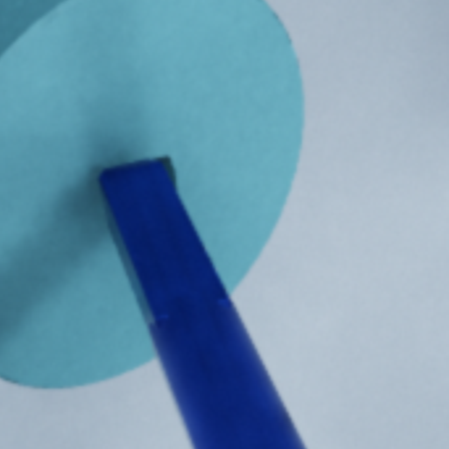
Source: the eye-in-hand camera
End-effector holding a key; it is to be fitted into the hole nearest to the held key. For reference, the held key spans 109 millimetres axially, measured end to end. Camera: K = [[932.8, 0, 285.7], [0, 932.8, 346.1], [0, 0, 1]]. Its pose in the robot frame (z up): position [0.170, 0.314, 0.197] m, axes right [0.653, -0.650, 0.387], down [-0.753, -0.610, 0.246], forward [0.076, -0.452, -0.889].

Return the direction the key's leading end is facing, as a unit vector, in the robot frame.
[0.31, 0.31, -0.90]
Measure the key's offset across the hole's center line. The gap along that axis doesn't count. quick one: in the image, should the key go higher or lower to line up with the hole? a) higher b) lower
b
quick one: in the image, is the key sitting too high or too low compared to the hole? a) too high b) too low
a
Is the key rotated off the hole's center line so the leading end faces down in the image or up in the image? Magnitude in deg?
up, 17°
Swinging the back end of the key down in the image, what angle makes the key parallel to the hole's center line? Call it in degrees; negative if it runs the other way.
-17
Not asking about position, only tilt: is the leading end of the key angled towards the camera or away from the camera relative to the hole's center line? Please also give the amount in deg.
away, 17°
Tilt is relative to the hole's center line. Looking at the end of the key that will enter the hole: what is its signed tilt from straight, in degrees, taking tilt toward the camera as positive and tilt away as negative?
-17°
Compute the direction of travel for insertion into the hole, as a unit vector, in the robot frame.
[-0.01, 0.55, -0.84]
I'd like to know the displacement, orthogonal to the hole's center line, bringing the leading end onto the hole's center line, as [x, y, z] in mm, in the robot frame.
[0.1, -5.5, -3.6]
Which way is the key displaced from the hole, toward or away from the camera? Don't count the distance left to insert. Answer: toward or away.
toward
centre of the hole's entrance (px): (143, 201)
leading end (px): (129, 183)
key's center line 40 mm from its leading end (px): (227, 404)
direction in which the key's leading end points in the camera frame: [-0.35, -0.64, 0.68]
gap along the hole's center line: 2.4 mm
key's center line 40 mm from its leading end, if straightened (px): (363, 357)
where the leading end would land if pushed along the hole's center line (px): (118, 175)
